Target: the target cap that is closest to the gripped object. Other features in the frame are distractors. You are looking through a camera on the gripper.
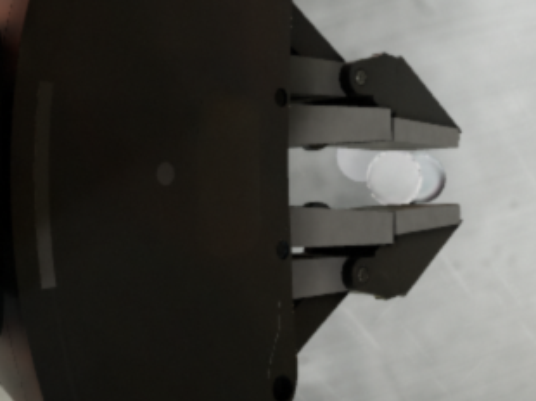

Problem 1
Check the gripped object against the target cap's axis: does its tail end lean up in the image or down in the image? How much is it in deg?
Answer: Can't tell exactly from this view: somewhere between 21.0° up and 10.0° down. I'd look again from closer, or from another side.
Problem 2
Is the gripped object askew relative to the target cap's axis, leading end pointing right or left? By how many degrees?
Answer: Can't tell exactly from this view: somewhere between 12.0° left and 19.0° right. I'd look again from closer, or from another side.
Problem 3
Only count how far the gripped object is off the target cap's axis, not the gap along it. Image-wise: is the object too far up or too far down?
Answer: Too far up
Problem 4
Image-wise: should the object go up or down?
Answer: Down
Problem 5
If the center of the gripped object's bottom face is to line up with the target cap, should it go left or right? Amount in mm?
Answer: 8.0 mm right
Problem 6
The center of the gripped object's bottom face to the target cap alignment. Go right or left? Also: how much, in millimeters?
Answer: 8.0 mm right
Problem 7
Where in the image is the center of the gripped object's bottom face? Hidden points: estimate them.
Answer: (394, 177)
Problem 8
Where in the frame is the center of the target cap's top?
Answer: (420, 179)
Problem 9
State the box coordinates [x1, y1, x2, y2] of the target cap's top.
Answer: [395, 153, 445, 204]
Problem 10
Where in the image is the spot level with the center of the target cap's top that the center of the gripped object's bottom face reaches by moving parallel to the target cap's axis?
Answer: (397, 165)
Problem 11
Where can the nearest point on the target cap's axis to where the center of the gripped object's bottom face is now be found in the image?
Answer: (420, 192)
